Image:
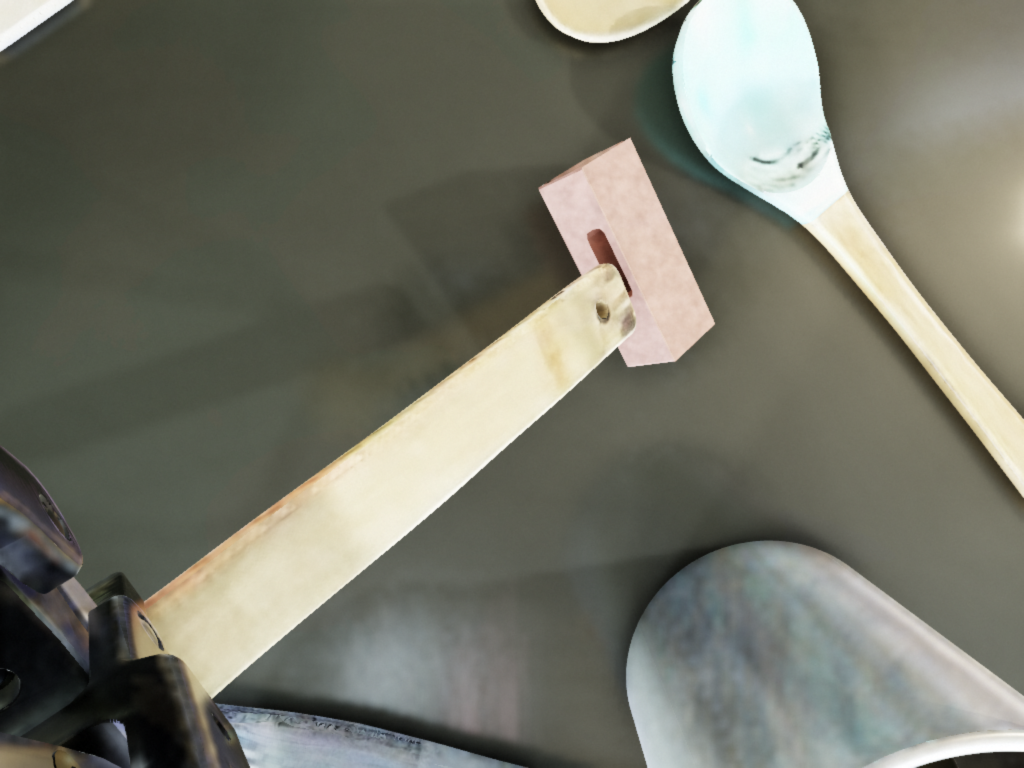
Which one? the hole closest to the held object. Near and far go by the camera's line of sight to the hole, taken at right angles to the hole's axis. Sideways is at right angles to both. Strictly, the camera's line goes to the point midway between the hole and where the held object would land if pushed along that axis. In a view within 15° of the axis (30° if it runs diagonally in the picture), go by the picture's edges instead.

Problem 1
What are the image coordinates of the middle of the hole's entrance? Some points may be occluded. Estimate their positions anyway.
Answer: (609, 265)
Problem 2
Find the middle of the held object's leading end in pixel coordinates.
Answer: (621, 294)
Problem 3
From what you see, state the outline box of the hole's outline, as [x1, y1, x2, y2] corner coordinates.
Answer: [583, 226, 635, 301]
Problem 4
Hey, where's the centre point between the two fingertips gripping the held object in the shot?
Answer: (120, 689)
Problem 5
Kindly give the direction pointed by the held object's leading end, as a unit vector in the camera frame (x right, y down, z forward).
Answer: [0.58, -0.47, 0.67]
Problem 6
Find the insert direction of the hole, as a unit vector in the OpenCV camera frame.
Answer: [0.66, -0.53, 0.53]
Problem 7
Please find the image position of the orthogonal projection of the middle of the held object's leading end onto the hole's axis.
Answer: (593, 277)
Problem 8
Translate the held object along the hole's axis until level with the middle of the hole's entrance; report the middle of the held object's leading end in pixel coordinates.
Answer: (637, 281)
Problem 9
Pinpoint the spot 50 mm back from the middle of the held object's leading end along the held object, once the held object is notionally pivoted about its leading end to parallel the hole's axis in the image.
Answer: (521, 374)
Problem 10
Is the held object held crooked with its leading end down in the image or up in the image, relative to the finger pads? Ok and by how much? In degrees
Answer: 0°
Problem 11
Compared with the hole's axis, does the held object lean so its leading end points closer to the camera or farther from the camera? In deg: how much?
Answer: farther, 10°
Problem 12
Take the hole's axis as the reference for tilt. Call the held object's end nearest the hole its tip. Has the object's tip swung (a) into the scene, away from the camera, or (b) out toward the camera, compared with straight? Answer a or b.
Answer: a
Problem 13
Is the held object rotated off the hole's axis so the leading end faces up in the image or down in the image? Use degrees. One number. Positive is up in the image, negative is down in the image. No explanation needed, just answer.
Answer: 0
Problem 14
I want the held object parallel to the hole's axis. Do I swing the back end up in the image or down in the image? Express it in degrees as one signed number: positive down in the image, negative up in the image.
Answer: 0
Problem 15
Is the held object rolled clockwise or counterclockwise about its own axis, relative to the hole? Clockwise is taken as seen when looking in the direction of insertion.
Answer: clockwise
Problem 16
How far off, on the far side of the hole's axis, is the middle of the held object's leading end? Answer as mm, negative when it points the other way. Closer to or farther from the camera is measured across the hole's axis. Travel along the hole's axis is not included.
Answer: -6
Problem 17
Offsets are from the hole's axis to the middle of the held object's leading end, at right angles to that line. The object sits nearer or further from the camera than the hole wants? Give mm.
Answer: Nearer, 6 mm.
